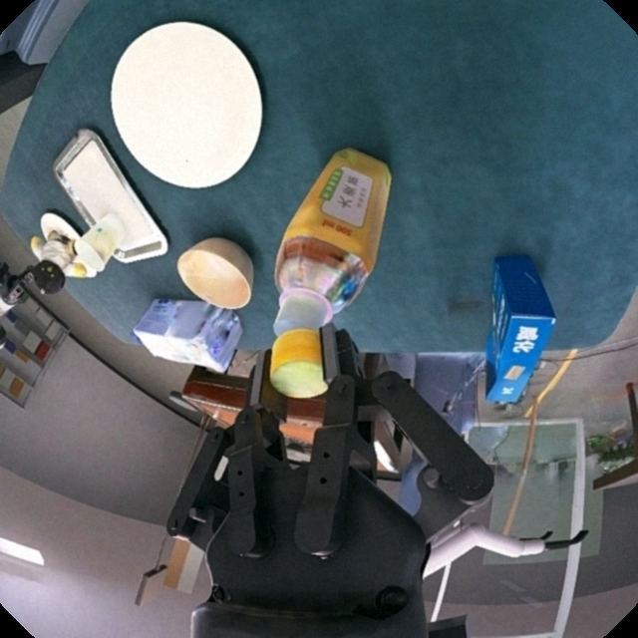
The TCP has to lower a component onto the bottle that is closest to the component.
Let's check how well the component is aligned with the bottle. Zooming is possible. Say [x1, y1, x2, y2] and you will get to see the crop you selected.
[260, 300, 400, 440]
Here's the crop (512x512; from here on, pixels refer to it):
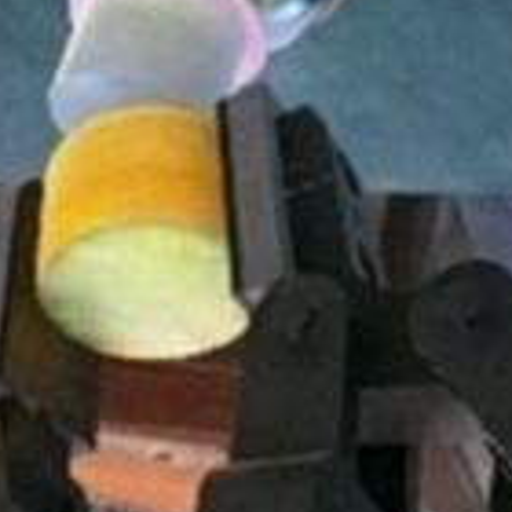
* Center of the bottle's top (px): (129, 127)
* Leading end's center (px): (154, 185)
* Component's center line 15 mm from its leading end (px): (154, 263)
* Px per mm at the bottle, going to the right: 6.4
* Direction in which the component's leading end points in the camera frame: [-0.04, -0.64, 0.76]
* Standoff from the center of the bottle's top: 10.3 mm
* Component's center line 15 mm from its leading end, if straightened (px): (125, 274)
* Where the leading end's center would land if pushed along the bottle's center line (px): (173, 128)

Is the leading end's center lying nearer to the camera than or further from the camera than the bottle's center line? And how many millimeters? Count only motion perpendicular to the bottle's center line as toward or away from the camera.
Nearer, 4.0 mm

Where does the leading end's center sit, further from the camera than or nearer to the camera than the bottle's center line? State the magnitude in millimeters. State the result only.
Nearer, 4.0 mm

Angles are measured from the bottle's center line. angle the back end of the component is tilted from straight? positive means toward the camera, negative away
+18°

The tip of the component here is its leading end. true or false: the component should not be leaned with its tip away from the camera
true

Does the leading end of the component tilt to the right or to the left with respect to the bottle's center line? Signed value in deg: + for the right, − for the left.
-13

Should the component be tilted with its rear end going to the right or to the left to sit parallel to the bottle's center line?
Left
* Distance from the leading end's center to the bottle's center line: 7.6 mm
